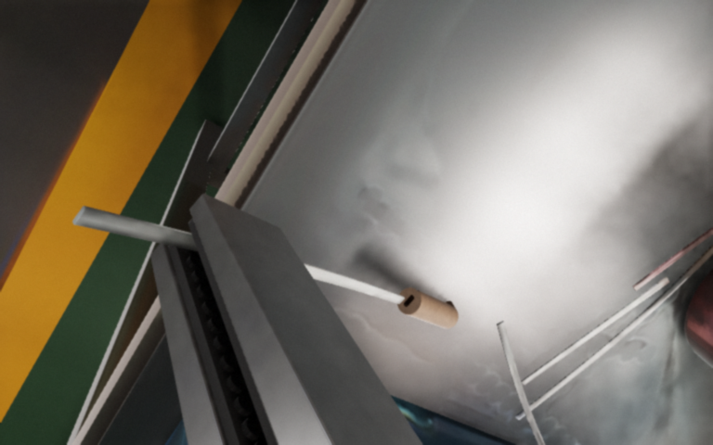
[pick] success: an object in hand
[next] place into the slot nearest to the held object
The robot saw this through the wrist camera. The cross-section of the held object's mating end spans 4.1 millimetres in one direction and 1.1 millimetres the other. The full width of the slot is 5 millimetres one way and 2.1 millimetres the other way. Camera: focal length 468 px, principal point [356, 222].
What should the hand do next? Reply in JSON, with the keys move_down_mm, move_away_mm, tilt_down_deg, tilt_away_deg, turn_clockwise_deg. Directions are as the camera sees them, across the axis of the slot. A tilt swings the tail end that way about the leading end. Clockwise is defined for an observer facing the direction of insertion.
{"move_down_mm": -0.8, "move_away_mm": -1.6, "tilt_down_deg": -3, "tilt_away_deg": 6, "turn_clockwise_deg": -1}
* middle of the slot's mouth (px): [408, 300]
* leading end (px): [401, 300]
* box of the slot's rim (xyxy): [403, 294, 414, 306]
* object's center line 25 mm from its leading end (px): [369, 291]
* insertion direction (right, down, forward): [0.55, 0.32, 0.77]
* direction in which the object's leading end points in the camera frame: [0.49, 0.25, 0.83]
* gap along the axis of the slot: 2.6 mm
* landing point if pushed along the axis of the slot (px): [404, 301]
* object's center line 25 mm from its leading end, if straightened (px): [365, 285]
